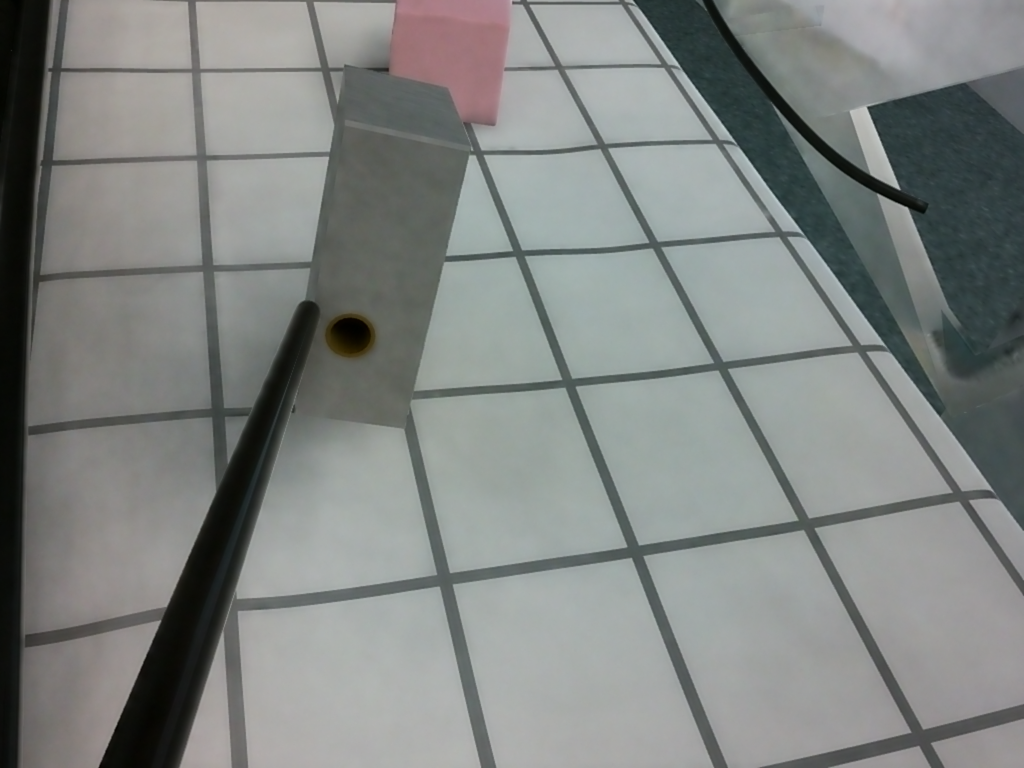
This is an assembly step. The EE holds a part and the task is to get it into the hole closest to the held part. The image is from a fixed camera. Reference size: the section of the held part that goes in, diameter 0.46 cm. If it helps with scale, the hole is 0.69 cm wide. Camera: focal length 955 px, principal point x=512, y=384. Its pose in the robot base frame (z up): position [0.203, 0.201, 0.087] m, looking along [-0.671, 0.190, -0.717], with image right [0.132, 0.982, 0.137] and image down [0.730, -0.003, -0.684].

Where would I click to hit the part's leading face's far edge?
x=308, y=321
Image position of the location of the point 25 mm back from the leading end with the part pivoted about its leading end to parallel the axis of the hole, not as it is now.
x=303, y=387
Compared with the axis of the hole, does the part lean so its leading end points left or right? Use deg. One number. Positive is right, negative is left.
7
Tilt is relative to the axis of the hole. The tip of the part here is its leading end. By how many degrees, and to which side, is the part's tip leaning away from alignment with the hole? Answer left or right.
7 degrees, right
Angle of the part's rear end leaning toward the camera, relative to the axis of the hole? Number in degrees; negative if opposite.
1
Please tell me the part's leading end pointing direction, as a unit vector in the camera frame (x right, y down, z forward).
[-0.03, -0.48, 0.87]
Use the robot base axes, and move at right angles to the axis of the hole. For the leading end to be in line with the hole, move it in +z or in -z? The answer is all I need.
-z
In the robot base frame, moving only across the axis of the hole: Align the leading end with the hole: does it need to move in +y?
Yes
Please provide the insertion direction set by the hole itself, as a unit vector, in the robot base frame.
[-0.96, 0.02, -0.29]
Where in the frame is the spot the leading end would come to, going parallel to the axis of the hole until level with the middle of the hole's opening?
x=310, y=294
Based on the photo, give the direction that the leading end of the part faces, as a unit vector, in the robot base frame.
[-0.94, 0.13, -0.30]
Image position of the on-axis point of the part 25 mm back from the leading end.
x=281, y=385
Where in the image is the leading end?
x=309, y=309
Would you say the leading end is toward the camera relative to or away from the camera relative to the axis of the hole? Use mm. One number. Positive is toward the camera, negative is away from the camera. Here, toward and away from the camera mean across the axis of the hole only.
7.4
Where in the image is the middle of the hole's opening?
x=350, y=335
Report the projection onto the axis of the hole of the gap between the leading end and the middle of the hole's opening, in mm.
5.8
